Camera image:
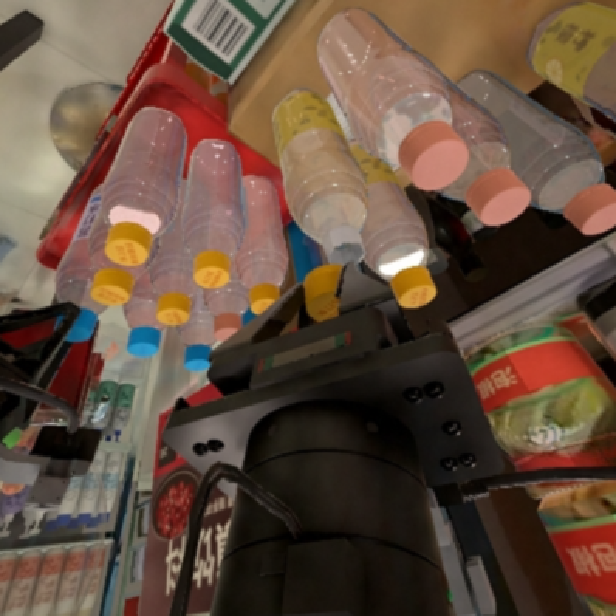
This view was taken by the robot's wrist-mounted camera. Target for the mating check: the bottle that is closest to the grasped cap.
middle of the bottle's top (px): (346, 255)
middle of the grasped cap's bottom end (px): (330, 282)
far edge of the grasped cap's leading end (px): (335, 298)
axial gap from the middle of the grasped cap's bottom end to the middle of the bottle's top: 20.0 mm
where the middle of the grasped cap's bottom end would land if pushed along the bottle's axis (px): (324, 257)
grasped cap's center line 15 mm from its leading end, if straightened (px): (335, 303)
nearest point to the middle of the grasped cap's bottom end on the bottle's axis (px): (354, 280)
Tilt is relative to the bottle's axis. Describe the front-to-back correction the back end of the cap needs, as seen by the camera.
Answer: Leaning away from the camera
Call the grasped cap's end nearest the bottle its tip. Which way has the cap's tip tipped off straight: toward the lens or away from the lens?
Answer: Away from the lens, by 4°.
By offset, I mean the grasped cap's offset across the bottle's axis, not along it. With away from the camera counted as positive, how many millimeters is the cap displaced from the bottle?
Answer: -3.8 mm
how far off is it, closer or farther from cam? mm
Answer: closer, 3.8 mm
